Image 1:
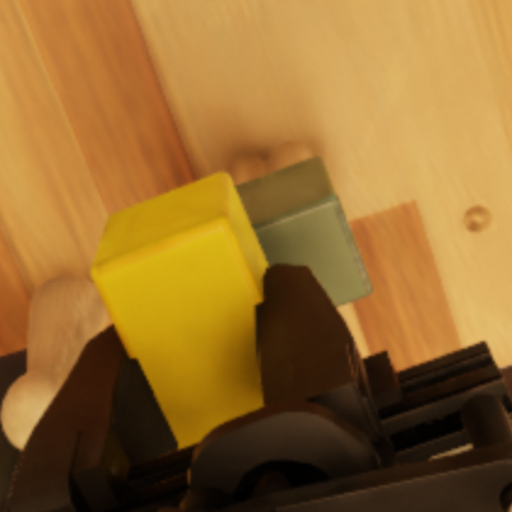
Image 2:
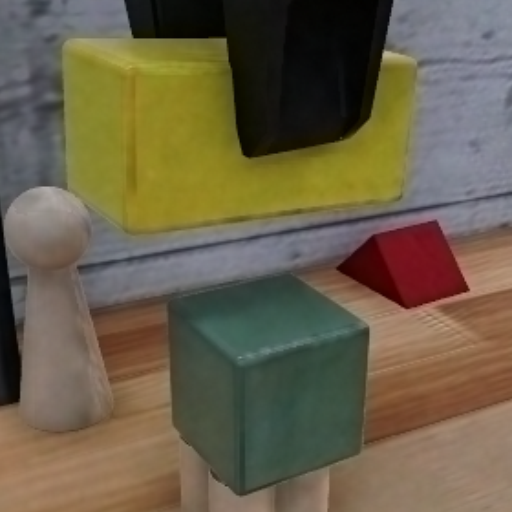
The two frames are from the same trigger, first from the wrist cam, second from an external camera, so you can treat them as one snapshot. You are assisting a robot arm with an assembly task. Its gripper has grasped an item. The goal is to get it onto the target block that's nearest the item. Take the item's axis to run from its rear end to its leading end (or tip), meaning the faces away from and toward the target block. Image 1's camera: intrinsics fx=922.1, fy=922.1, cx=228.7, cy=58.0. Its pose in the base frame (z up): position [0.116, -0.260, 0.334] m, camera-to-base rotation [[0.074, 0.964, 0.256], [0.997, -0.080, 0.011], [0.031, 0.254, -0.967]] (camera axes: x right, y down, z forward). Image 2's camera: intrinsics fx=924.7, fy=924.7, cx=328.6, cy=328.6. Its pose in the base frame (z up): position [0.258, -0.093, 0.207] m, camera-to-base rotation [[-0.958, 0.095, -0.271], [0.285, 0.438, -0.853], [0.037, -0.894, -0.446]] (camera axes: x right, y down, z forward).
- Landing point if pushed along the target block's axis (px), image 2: (241, 269)
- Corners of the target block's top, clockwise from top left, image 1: (222, 237), (338, 195), (376, 296), (263, 337)
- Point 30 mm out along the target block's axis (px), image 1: (315, 335)
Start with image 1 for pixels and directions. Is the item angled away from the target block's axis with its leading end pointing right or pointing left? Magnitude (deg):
Right, 1°
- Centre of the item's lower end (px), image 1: (218, 308)
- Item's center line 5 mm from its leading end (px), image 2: (242, 174)
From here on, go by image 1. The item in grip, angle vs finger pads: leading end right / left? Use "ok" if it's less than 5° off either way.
ok
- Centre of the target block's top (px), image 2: (266, 309)
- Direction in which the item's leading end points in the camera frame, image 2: [-0.08, 0.91, 0.41]
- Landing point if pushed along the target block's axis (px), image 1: (217, 276)
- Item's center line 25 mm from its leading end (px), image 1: (217, 368)
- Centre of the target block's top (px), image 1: (300, 267)
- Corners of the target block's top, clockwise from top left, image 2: (162, 296), (291, 268), (374, 323), (235, 360)
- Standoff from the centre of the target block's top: 14.9 mm
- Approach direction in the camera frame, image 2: [-0.04, 0.89, 0.45]
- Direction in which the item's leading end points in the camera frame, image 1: [0.00, -0.21, 0.98]
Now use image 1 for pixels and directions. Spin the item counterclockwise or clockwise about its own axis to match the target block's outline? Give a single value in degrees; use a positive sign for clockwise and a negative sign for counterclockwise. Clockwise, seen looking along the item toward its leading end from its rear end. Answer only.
1
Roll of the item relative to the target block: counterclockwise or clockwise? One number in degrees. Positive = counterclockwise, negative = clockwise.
1
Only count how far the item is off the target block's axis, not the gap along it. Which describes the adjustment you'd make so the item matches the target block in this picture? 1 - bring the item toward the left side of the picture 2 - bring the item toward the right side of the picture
2
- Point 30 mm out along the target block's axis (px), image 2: (267, 151)
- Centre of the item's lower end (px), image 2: (241, 199)
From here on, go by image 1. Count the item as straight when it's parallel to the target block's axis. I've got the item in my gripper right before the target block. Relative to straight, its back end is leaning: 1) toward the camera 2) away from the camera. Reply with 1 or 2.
1
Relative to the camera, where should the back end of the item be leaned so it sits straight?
Away from the camera
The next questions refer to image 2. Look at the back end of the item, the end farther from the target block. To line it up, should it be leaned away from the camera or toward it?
Toward it
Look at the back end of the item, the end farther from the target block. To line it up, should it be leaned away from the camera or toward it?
Toward it
